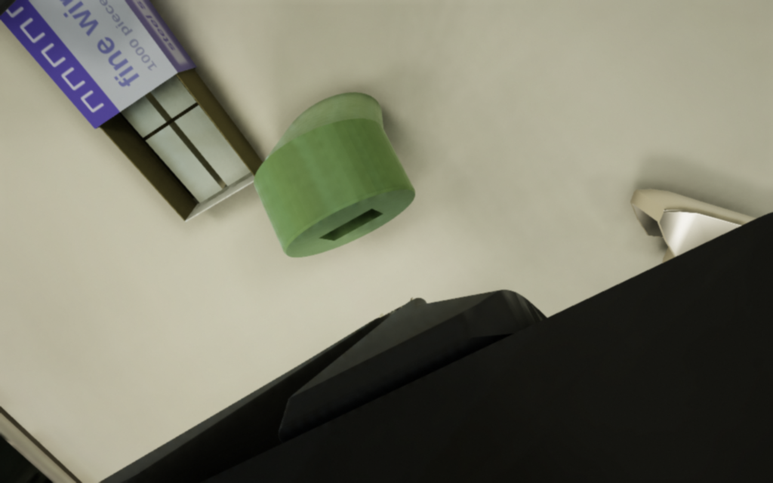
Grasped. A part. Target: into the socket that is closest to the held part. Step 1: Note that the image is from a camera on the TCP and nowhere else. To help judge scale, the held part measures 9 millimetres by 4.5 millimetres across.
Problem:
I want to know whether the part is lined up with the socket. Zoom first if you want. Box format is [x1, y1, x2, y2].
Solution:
[250, 180, 410, 340]
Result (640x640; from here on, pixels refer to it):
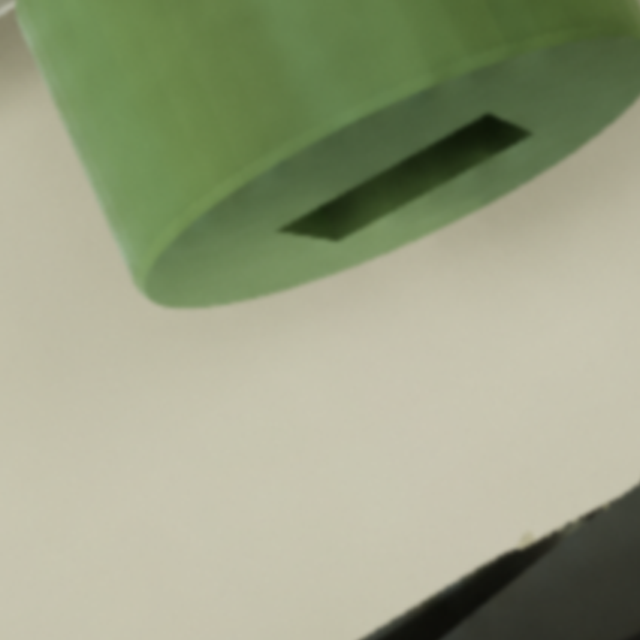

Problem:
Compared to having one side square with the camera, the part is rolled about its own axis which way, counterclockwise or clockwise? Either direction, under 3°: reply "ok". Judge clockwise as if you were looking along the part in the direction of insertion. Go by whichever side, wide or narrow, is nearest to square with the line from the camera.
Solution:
counterclockwise

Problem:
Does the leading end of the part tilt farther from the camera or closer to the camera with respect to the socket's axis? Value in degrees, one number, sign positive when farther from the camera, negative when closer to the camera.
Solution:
-11

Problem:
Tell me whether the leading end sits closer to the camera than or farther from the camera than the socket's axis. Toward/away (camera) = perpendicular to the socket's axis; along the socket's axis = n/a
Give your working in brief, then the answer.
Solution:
Leading end at (582, 510), socket at (408, 180)
Gap along the axis ≈ 21.8 mm
Pushed straight in, it lands at (428, 189)
Its miss has a component of 15.8 px farther from the camera
Scale that way ≈ 3.79 px/mm
Offset = 15.8 / 3.79 = 4.2 mm
Answer: farther

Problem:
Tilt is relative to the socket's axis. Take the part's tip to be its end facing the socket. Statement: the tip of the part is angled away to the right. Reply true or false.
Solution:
false
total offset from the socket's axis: 4.2 mm
